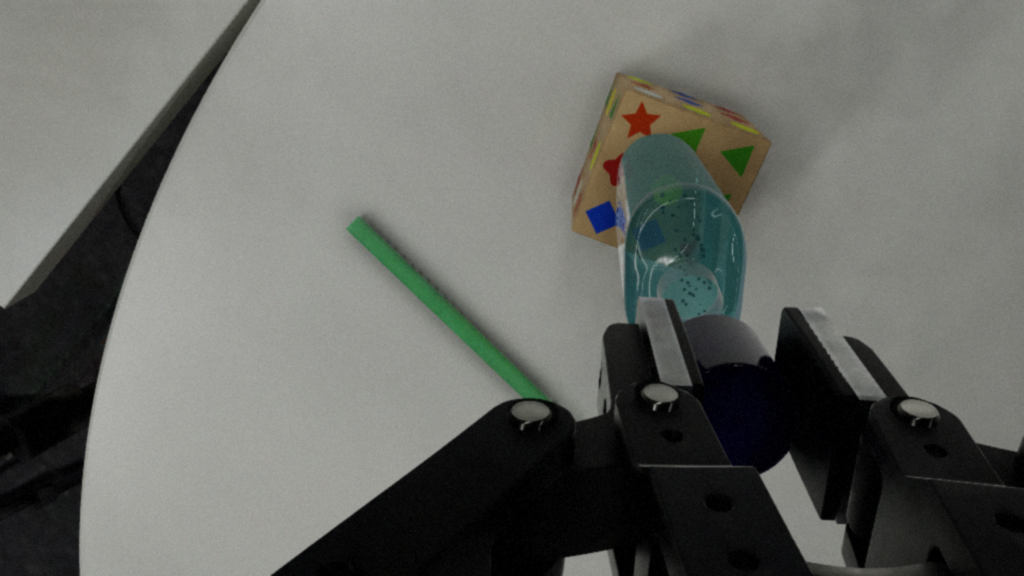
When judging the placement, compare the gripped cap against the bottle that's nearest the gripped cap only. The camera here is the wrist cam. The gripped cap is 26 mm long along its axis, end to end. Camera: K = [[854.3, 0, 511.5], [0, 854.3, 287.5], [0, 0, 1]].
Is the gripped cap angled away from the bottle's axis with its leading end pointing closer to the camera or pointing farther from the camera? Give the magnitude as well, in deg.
Farther, 2 deg
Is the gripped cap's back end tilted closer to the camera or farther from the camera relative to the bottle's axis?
Closer
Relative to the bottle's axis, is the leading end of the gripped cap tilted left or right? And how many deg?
Left, 1 deg
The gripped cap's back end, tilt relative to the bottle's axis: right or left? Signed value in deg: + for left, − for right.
-1
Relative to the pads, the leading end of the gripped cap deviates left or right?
Right
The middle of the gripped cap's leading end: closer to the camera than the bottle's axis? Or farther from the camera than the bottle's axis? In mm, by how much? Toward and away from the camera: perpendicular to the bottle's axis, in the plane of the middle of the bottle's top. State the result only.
Farther, 0.1 mm
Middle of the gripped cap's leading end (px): x=711, y=365
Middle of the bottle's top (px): x=688, y=290
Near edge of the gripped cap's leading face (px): x=696, y=316
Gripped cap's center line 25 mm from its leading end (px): x=731, y=421
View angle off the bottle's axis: 21 deg
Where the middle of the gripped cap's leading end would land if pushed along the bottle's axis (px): x=688, y=291
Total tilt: 2 deg
